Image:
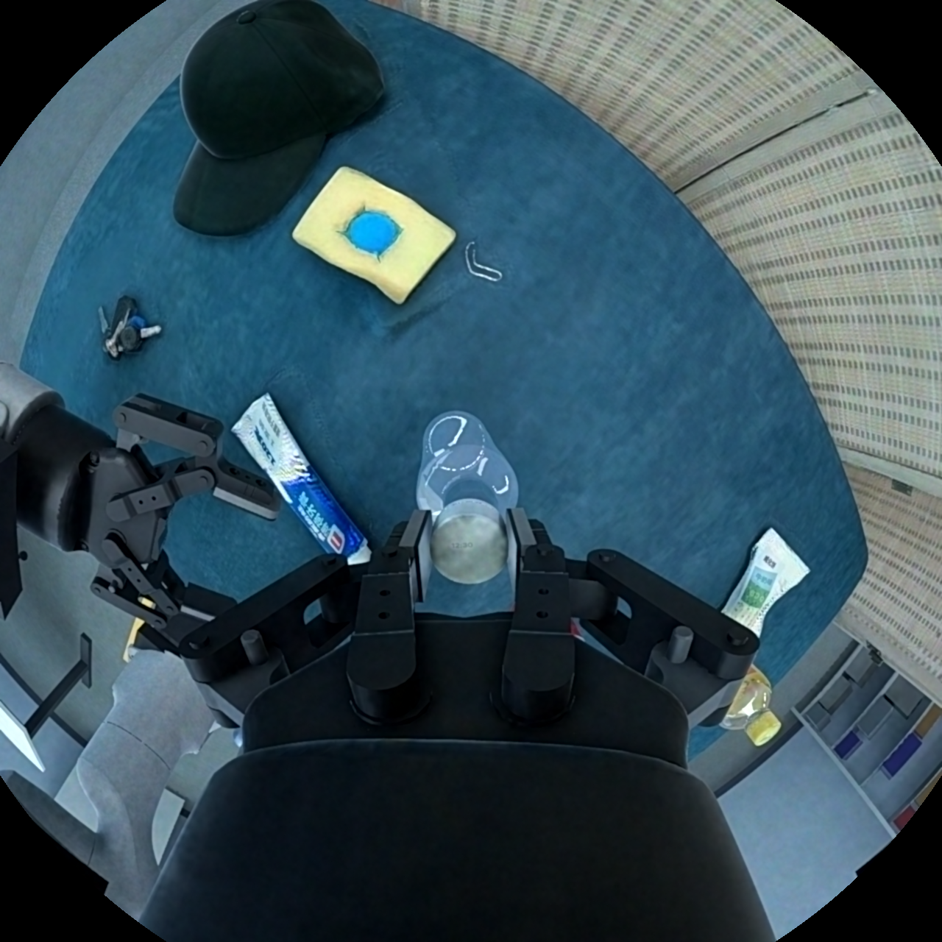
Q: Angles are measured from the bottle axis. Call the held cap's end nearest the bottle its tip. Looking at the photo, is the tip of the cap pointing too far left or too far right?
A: It's pointing too far right.
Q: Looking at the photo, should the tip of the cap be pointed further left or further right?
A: It should be pointed further left.
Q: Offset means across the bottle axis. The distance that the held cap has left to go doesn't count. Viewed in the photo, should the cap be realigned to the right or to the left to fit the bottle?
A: Right
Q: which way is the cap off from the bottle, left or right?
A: left
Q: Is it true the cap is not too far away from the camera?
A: No
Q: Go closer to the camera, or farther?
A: Closer.
